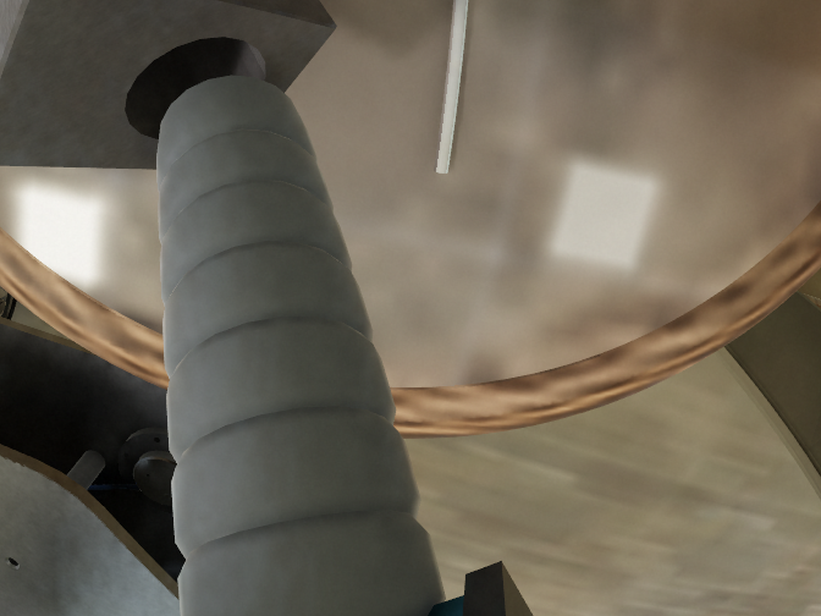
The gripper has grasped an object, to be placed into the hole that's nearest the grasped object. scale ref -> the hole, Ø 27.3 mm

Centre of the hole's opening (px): (197, 92)
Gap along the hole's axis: 11.6 mm
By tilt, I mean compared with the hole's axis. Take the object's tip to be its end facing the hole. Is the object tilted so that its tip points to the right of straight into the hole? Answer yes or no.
yes
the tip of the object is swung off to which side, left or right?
right
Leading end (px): (230, 136)
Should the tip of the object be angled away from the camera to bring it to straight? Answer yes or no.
no
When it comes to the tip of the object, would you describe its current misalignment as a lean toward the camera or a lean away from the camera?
Away
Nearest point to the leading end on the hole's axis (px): (219, 141)
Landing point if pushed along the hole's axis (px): (207, 88)
